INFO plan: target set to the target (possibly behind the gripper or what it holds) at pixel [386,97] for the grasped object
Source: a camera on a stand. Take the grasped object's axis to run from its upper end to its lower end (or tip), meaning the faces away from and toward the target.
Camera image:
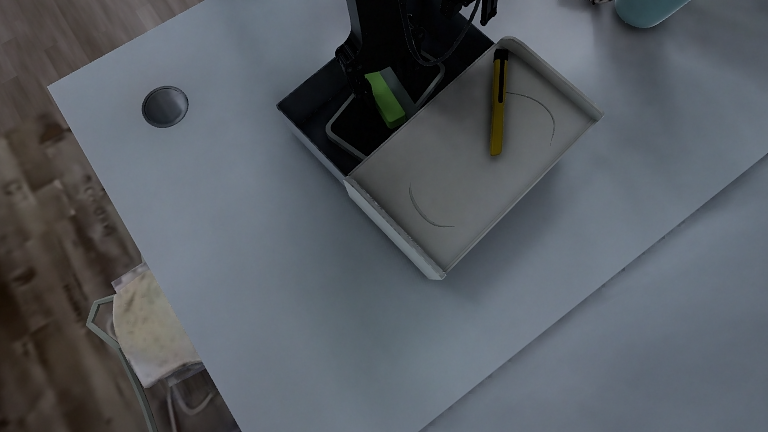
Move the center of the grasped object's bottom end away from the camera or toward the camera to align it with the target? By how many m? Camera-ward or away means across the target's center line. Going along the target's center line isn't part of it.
0.0009 m away
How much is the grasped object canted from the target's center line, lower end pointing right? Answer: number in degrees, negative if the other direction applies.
3
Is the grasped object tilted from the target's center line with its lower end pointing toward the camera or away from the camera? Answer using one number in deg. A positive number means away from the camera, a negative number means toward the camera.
-4
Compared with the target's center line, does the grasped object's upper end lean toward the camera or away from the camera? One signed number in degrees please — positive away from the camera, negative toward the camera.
4
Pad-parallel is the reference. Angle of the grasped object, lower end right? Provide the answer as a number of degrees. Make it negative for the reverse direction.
0
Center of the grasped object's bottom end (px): (386, 95)
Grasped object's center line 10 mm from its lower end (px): (386, 89)
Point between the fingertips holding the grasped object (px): (386, 92)
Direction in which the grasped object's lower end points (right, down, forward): [0.05, 0.27, 0.96]
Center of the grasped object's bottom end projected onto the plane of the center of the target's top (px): (386, 98)
